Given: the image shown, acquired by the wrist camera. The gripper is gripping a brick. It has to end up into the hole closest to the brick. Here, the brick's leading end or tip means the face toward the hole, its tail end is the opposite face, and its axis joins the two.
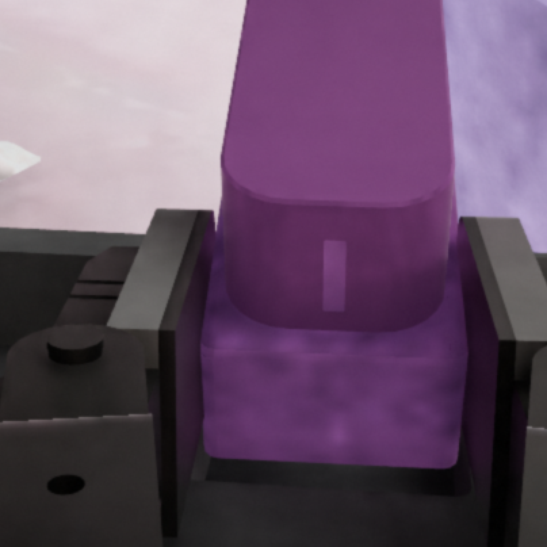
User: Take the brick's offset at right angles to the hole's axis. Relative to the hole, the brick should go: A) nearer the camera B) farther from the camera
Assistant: A

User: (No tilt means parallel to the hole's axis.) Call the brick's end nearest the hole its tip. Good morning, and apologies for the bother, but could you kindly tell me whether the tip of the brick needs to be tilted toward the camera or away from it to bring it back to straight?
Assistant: Toward

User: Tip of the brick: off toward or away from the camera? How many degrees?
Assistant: Away, 20°

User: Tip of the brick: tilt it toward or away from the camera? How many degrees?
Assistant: Toward, 20°
